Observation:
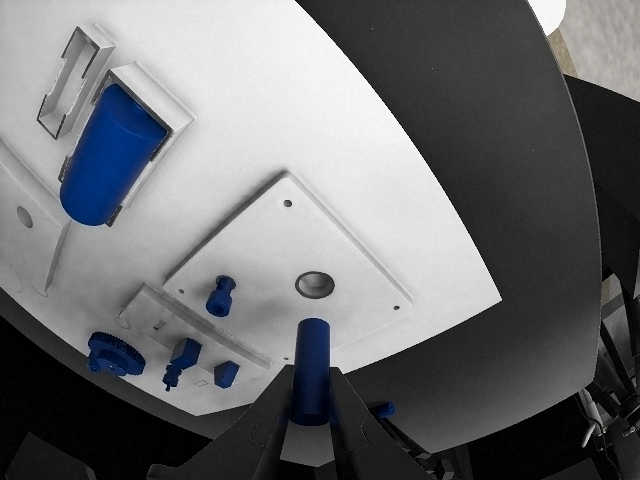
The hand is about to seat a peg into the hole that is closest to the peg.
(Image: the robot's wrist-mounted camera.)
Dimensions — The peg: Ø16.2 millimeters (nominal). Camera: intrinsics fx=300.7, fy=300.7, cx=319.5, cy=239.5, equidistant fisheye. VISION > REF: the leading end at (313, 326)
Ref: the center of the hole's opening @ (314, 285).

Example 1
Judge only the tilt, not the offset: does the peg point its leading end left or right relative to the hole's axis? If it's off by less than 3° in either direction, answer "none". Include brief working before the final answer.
Leading end at (313, 326)
30 mm back along its center line: (311, 380)
If it were straight, that would be at (311, 380)
The difference has a component of 0.6 px left
At about 2.3 px/mm, that's 0.6 / 2.3 = 0.3 mm
Its tail end leans asin(0.3 / 30) = 1° that way, so its leading end points right
Answer: none
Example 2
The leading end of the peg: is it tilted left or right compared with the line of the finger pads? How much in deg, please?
0°
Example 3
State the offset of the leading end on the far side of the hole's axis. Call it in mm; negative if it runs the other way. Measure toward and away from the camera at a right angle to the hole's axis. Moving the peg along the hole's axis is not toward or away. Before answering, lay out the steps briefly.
Leading end at (313, 326), hole at (314, 285)
Gap along the axis ≈ 21.7 mm
Pushed straight in, it lands at (315, 295)
Its miss has a component of 9.4 px farther from the camera
Scale that way ≈ 1.27 px/mm
Offset = 9.4 / 1.27 = 7.4 mm
Answer: 7.4
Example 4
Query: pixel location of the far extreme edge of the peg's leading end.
(313, 335)
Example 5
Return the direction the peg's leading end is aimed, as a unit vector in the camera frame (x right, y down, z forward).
[0.03, -0.61, 0.79]
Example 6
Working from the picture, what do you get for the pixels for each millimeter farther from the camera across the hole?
1.3
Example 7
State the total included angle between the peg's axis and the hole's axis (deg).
1°
